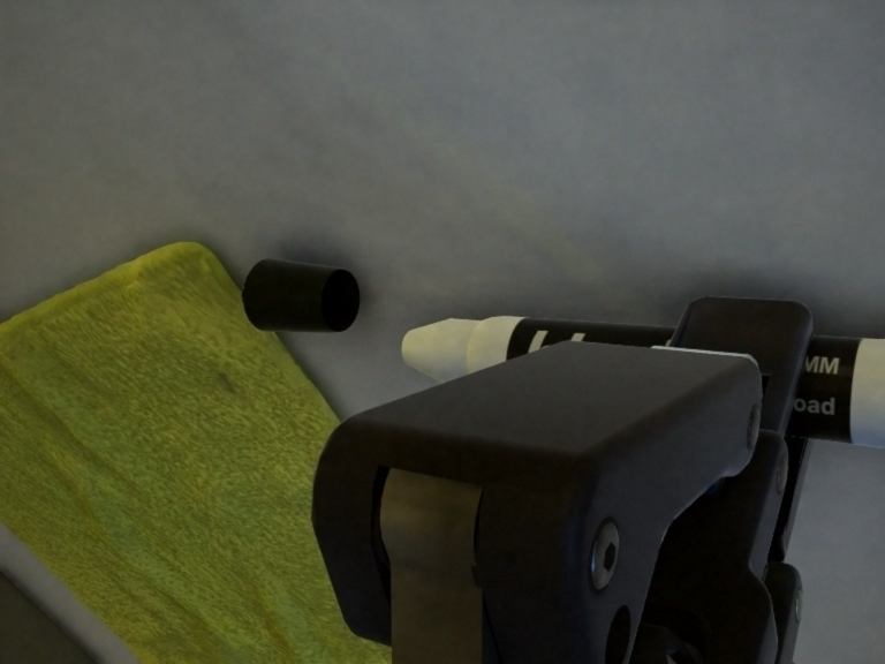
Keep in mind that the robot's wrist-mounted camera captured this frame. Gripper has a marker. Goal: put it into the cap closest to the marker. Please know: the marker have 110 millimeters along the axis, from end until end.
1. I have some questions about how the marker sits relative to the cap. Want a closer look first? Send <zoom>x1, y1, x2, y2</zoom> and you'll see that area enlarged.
<zoom>300, 230, 550, 480</zoom>
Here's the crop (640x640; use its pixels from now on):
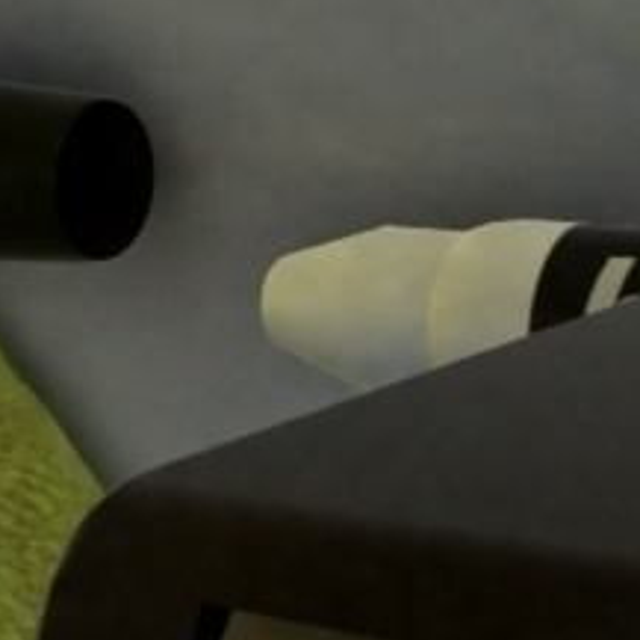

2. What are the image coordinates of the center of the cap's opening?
(103, 180)

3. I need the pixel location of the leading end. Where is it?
(287, 301)

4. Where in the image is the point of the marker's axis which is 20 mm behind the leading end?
(486, 320)

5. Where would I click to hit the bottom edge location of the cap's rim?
(96, 260)

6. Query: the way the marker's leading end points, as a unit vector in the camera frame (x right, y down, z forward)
[-0.85, -0.07, 0.53]

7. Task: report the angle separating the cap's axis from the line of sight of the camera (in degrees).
52°

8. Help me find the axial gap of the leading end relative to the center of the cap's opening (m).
0.021 m

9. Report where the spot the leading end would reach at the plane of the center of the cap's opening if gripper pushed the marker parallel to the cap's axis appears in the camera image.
(102, 280)

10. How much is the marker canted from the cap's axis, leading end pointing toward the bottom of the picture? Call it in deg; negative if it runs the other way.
1

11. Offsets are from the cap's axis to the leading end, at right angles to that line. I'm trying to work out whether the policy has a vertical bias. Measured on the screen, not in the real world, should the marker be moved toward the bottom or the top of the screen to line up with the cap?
Top

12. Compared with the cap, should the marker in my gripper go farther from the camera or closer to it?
It should go closer to the camera.

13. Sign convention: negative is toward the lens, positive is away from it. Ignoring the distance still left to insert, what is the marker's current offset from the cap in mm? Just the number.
1
